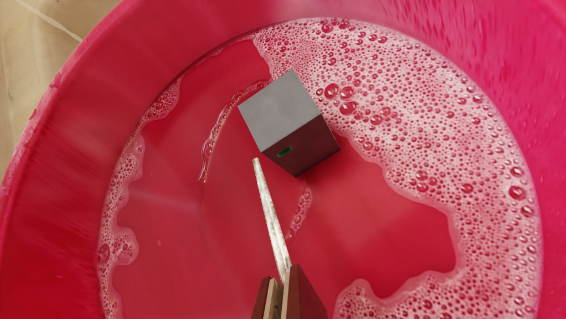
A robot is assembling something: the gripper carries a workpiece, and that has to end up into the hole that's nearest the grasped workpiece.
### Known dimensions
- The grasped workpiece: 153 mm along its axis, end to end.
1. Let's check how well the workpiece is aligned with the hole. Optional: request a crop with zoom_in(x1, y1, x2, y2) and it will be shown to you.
zoom_in(180, 110, 310, 240)
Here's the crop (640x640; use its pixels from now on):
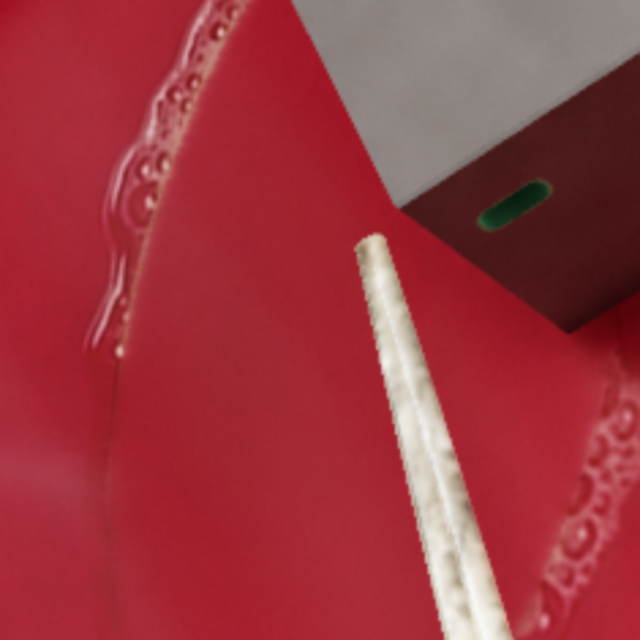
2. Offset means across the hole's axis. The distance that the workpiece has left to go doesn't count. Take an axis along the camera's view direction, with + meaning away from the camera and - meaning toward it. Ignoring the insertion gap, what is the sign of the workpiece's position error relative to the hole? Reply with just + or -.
-
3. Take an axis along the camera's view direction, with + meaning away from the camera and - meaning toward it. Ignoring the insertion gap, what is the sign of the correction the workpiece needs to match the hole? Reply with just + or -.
+
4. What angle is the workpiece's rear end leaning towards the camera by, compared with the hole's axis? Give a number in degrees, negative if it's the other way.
9.3
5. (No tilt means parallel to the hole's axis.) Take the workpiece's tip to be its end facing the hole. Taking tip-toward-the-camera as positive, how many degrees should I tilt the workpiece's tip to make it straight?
9.3 degrees
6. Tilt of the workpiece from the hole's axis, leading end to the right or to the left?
Right
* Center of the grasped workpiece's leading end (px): [369, 240]
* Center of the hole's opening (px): [514, 205]
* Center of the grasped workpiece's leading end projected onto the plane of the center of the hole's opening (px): [358, 217]
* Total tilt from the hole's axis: 12.2 degrees
